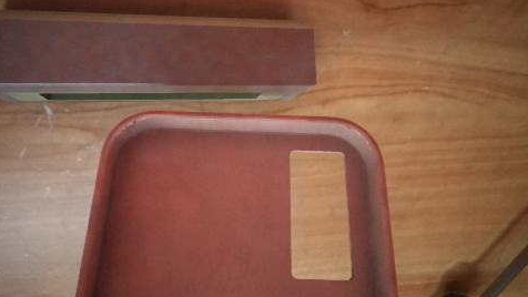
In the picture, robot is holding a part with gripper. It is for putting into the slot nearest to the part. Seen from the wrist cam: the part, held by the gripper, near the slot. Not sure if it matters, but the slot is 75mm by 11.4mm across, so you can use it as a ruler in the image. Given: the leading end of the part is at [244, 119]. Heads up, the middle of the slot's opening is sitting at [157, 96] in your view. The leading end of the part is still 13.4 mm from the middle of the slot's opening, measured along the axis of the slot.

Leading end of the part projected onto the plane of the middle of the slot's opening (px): [241, 73]
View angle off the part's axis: 66°
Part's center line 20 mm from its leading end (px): [241, 187]

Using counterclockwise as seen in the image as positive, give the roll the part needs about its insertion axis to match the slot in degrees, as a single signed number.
-10

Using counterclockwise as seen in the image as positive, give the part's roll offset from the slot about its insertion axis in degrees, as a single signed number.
10
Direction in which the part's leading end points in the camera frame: [0.03, -0.93, 0.36]
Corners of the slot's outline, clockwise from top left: [37, 93], [262, 92], [255, 98], [48, 100]
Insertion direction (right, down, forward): [-0.05, -1.00, 0.09]
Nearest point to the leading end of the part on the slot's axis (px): [158, 133]

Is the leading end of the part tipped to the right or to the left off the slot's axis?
Right

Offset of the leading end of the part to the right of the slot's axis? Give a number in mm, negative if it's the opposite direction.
27

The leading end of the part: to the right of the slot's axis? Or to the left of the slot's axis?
Right

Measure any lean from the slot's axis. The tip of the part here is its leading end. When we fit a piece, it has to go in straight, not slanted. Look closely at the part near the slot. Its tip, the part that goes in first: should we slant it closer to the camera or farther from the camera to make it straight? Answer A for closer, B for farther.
A

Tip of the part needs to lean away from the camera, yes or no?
No

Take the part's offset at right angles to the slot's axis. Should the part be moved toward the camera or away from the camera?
away from the camera
